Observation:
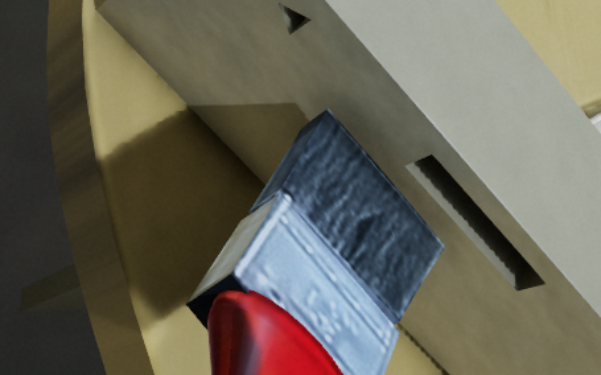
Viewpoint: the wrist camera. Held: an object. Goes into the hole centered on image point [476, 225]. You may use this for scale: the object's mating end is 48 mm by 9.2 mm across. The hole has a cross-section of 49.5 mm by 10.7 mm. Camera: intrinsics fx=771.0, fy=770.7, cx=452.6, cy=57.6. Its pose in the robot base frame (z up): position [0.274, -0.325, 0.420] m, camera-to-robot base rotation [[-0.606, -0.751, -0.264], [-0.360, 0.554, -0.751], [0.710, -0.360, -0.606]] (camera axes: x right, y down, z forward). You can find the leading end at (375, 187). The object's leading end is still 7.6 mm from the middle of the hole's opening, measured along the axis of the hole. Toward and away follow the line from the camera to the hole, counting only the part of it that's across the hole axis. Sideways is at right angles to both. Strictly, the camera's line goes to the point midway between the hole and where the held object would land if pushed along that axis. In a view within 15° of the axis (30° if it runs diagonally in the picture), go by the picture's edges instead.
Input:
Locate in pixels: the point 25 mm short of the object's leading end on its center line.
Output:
(350, 235)
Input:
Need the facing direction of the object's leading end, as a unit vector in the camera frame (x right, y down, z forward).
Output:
[0.13, -0.29, 0.95]
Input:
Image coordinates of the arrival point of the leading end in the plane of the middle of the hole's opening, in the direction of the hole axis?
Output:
(387, 167)
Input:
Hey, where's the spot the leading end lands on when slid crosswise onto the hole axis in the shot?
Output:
(466, 246)
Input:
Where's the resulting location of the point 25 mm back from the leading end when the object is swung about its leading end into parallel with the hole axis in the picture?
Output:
(329, 259)
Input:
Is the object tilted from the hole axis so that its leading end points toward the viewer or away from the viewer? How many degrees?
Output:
23° away
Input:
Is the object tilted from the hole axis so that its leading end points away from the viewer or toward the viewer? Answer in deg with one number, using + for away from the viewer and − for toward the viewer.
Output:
23
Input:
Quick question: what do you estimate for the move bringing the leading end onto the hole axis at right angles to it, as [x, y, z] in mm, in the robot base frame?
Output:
[-26.1, 0.0, 11.2]
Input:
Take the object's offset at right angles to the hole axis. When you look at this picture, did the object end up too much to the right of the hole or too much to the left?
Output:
left
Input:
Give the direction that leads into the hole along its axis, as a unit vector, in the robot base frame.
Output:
[0.00, -1.00, 0.00]
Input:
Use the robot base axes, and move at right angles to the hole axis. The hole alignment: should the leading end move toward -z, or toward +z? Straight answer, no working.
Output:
+z
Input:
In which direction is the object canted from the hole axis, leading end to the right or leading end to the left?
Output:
left
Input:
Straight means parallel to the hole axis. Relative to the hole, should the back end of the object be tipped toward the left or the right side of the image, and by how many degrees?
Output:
Toward the left side, 5 degrees
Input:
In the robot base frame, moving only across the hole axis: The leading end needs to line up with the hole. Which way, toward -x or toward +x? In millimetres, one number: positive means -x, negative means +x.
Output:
26.1
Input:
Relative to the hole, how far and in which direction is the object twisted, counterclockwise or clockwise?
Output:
It's twisted 2° counterclockwise.
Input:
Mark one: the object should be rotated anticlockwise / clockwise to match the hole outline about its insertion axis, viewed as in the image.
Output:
clockwise
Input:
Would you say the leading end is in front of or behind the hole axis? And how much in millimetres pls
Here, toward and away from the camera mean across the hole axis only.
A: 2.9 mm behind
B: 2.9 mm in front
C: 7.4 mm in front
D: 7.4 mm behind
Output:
B
